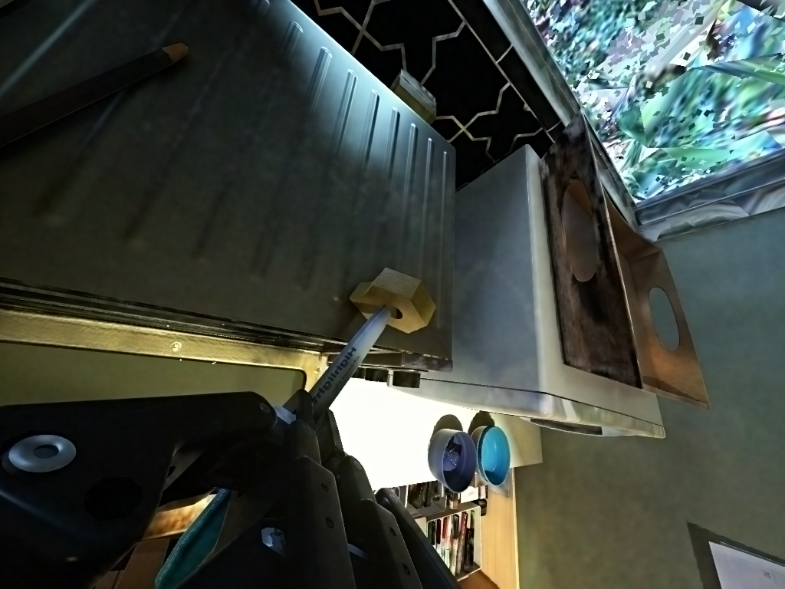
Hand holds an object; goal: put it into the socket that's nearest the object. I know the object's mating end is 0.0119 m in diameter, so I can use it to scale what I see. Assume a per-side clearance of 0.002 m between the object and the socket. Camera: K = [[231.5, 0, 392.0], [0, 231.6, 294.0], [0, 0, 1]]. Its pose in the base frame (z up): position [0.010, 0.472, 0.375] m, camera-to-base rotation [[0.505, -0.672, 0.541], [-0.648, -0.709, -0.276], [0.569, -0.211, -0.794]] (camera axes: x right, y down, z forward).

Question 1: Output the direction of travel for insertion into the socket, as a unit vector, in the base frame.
[1.00, 0.08, 0.00]

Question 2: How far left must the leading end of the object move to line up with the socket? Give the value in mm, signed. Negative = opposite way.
-4

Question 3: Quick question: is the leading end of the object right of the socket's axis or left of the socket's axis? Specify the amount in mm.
left, 4 mm

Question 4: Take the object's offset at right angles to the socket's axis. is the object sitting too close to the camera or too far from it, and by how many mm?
too far from the camera, 2 mm

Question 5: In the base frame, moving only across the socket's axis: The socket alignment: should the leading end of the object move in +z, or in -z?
+z

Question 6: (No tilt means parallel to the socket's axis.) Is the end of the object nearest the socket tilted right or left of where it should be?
right

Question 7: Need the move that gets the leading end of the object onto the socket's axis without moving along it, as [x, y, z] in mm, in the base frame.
[0.2, -2.7, 3.7]

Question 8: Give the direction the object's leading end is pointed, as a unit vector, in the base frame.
[1.00, -0.01, 0.03]
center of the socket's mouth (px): (392, 311)
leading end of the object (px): (385, 311)
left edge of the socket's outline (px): (382, 305)
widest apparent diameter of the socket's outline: 23 px
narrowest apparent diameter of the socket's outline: 11 px
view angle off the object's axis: 62.9 degrees
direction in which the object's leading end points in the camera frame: [0.53, -0.67, 0.52]
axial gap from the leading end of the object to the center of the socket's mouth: 1 mm
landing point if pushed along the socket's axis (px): (386, 310)
